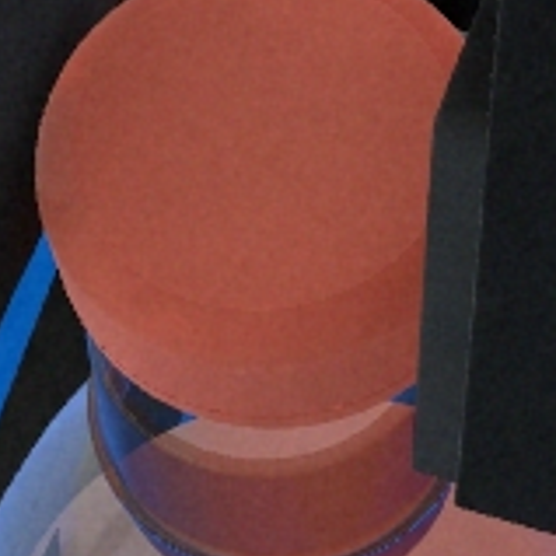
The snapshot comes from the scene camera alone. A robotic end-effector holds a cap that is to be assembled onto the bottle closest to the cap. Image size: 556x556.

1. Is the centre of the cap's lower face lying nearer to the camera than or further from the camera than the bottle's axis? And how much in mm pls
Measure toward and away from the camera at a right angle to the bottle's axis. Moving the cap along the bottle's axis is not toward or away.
further, 3.4 mm

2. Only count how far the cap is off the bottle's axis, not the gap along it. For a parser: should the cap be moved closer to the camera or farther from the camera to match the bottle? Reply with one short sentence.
It should be moved closer to the camera.

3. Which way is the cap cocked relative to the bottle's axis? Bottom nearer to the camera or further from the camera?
further

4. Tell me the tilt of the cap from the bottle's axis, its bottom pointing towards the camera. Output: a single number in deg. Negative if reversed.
-4

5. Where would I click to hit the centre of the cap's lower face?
(276, 234)

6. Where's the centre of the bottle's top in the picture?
(264, 313)

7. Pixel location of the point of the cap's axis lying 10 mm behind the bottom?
(266, 170)

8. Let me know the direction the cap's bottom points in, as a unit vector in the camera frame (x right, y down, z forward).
[0.24, 0.41, 0.88]

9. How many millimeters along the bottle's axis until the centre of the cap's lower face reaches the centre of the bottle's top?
4.9 mm

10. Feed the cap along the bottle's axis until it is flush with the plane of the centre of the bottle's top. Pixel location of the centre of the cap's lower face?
(280, 268)
